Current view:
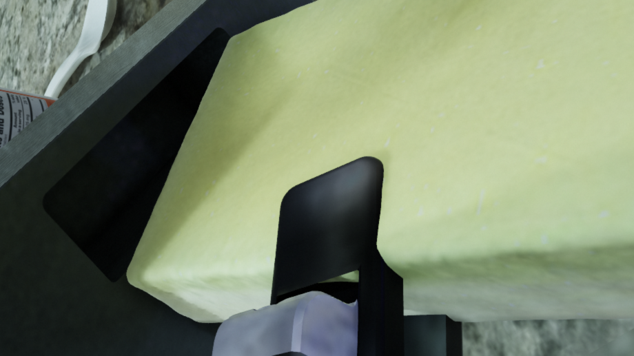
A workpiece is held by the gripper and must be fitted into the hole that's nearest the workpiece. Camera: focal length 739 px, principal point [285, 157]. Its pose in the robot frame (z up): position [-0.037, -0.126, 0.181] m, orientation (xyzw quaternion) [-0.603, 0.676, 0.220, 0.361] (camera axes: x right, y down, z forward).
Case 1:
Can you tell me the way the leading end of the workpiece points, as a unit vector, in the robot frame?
[0.01, 1.00, 0.07]

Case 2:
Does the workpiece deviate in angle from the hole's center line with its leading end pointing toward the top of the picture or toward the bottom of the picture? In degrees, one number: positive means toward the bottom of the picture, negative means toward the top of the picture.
-2

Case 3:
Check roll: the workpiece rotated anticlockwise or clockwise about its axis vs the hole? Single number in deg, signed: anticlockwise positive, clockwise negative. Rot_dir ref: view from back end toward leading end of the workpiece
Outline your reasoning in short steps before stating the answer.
Across its leading end, its midline runs from [156, 301] to [254, 63]
Matched to the hole, that would run from [124, 274] to [277, 90]
So it's rolled about 17° anticlockwise
Answer: 17

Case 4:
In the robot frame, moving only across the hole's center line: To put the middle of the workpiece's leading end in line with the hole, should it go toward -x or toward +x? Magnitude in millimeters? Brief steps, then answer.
Move toward the bottom of the picture ≈ -9.6 mm, along [-0.92, 0.00, -0.38]
Move further from the camera ≈ 0.3 mm, along [0.38, 0.00, -0.92]
x: -9.6 × -0.92 + 0.3 × 0.38 = 8.9 mm
Answer: +x, 8.9 mm

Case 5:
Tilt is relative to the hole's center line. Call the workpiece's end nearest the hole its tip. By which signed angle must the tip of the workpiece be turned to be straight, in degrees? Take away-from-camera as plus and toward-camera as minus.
+3°

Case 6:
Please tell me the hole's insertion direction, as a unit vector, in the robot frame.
[0.00, 1.00, 0.00]

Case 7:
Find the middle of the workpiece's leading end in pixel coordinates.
[210, 171]

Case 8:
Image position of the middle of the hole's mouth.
[172, 142]

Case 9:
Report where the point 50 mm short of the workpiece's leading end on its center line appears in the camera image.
[376, 133]

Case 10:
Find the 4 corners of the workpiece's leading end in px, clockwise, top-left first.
[226, 36], [281, 88], [192, 323], [118, 278]

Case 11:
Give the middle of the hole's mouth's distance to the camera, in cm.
18.7 cm

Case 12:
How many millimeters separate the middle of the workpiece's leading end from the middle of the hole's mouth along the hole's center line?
11.8 mm

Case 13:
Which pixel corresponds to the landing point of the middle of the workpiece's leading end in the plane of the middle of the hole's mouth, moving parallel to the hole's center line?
[182, 179]

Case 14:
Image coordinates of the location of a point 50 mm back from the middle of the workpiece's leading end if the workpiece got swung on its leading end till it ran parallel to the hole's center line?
[364, 128]
